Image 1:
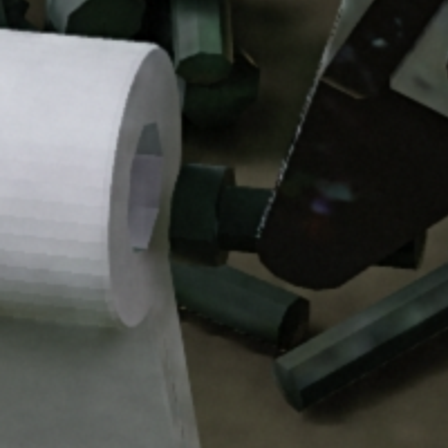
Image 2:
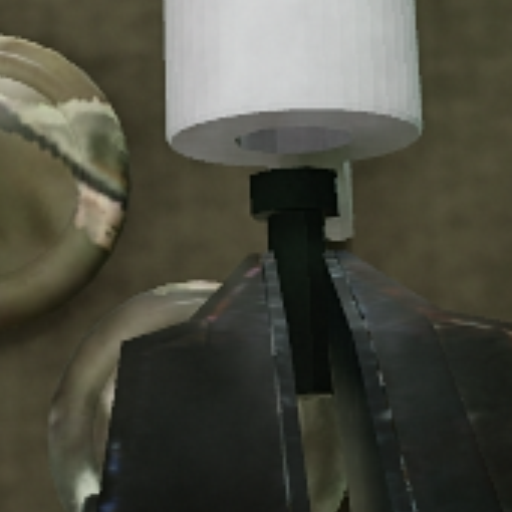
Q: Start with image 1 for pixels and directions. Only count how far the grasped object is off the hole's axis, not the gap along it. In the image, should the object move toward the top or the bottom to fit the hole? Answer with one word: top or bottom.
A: top
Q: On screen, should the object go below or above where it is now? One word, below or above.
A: above
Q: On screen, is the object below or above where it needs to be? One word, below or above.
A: below
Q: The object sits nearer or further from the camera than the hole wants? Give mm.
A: Further, 2 mm.
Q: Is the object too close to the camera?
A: No.
